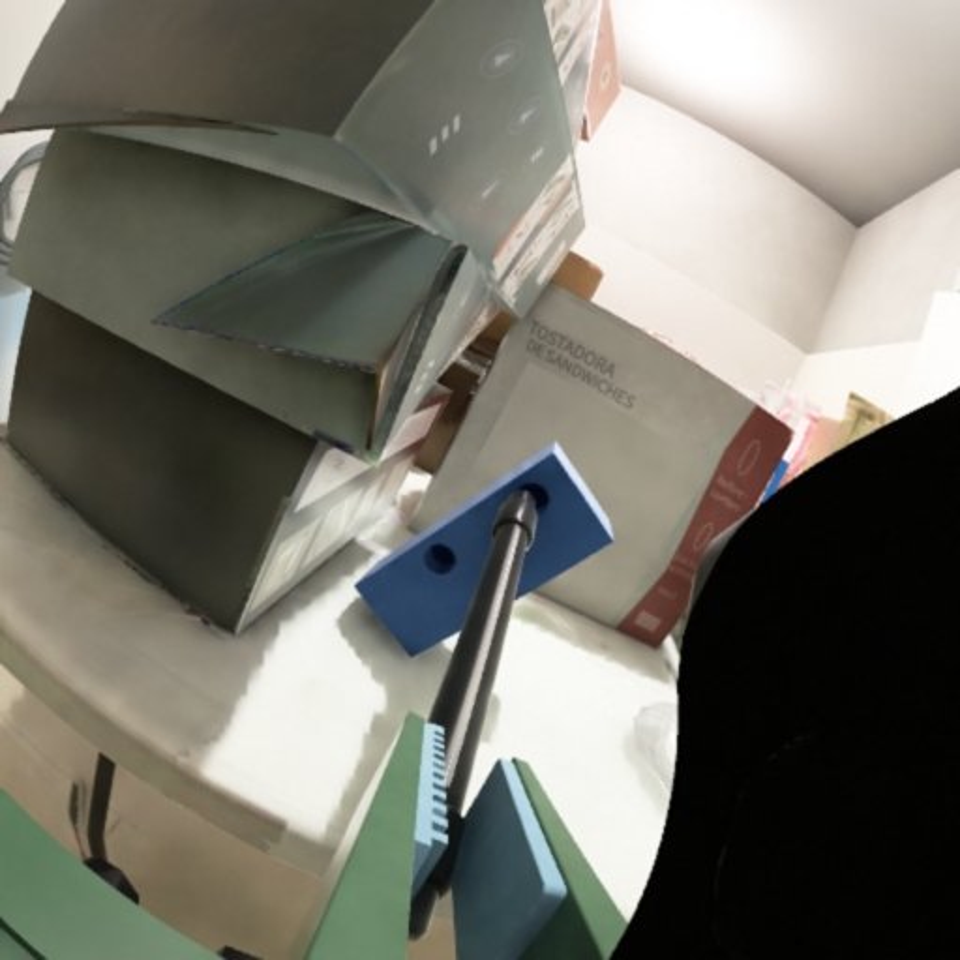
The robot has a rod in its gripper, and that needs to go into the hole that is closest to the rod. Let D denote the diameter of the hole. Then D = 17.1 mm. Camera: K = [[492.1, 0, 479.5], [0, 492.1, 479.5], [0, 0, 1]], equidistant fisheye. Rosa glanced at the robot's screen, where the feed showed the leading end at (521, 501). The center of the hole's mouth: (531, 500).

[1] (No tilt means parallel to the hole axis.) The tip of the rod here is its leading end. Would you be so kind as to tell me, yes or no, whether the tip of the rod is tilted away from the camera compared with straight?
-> No

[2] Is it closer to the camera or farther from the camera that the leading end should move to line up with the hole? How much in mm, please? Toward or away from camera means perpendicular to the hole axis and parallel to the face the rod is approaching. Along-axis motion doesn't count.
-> closer, 2.1 mm

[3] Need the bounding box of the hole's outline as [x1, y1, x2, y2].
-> [514, 483, 548, 516]

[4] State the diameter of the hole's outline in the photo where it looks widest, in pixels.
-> 35 px

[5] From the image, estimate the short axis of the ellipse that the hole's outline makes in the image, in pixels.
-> 33 px

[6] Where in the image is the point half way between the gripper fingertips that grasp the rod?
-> (443, 788)

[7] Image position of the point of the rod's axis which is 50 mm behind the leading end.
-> (508, 549)

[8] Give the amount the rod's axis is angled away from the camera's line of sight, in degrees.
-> 23°

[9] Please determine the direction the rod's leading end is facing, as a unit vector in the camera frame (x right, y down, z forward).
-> [0.18, -0.34, 0.92]

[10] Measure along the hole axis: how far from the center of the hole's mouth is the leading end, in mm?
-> Unclear from this far: about 0 to 13 mm. A closer look would settle it.

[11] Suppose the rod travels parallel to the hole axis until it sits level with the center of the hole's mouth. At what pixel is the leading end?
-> (522, 501)
